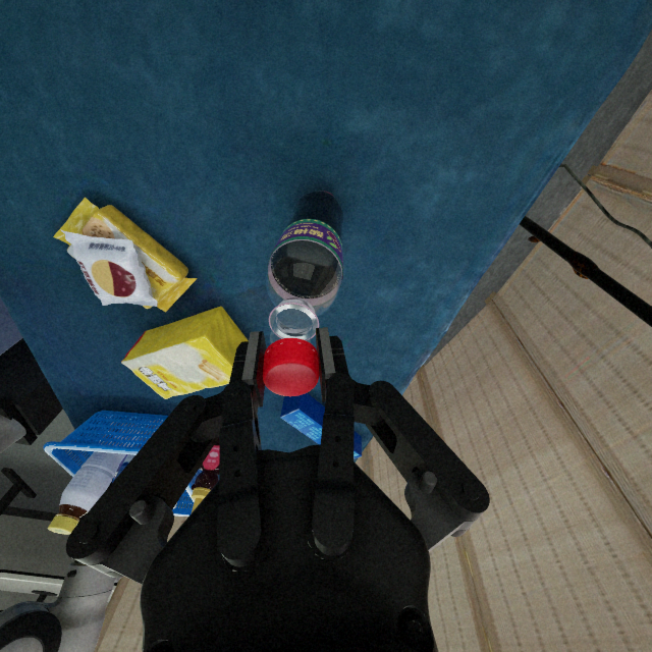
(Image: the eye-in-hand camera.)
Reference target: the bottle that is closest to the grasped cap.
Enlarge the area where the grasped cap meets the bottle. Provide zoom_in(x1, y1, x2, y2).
zoom_in(220, 300, 330, 410)
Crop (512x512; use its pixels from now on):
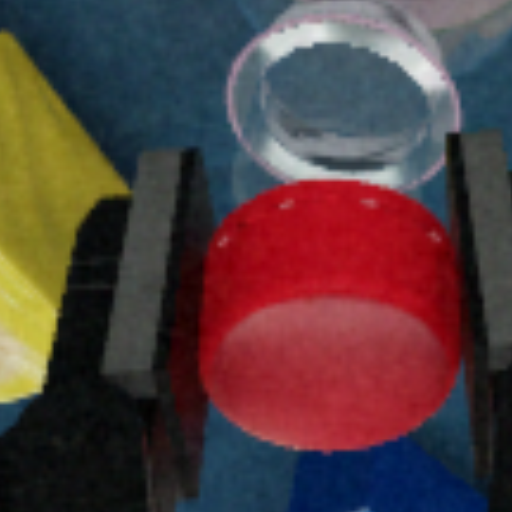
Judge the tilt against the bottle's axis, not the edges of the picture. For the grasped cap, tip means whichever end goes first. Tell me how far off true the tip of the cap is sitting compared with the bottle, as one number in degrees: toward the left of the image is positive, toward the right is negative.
8°
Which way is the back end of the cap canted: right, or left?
It's canted right.
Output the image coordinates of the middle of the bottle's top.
(325, 191)
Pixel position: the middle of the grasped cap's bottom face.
(332, 270)
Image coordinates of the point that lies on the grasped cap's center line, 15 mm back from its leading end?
(331, 363)
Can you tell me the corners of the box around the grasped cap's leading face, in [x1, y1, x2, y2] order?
[205, 176, 456, 353]
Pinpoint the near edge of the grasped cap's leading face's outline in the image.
(352, 178)
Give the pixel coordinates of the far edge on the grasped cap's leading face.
(314, 352)
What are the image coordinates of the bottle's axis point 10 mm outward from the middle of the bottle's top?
(313, 245)
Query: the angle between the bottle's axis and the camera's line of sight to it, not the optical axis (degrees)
43°
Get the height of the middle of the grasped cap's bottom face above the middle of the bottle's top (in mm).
14.0 mm
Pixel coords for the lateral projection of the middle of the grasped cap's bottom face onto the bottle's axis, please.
(308, 268)
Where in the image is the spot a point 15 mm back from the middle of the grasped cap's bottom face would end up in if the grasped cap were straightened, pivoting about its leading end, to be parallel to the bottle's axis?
(313, 363)
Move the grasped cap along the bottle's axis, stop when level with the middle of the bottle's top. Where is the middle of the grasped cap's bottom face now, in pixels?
(348, 193)
